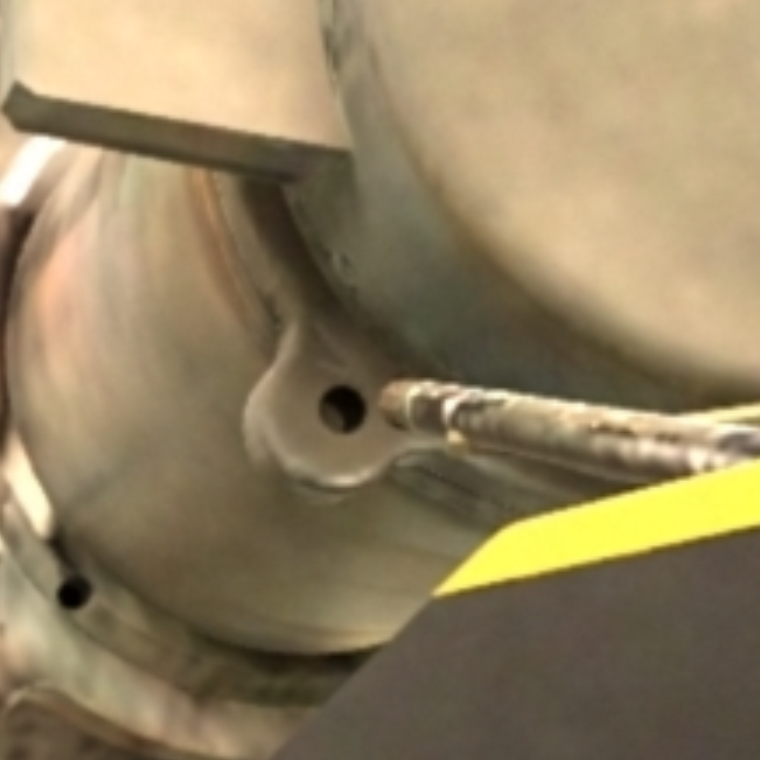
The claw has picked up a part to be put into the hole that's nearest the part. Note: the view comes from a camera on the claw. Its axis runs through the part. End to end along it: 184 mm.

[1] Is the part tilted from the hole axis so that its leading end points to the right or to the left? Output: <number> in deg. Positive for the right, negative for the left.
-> 1
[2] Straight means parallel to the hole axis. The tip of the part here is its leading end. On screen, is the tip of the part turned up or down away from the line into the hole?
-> up
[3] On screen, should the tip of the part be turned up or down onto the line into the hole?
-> down
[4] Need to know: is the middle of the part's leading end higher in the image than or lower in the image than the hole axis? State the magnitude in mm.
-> lower, 4.6 mm
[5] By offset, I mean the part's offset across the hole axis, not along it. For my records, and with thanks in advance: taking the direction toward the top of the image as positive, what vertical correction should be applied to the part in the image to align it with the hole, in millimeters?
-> +4.6 mm
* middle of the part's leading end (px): [401, 404]
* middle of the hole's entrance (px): [342, 409]
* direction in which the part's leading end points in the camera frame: [-0.36, -0.02, 0.93]
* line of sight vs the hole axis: 19 degrees
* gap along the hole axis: 27.0 mm
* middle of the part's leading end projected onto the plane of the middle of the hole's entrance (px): [334, 448]
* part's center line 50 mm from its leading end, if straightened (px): [563, 300]
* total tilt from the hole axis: 13 degrees
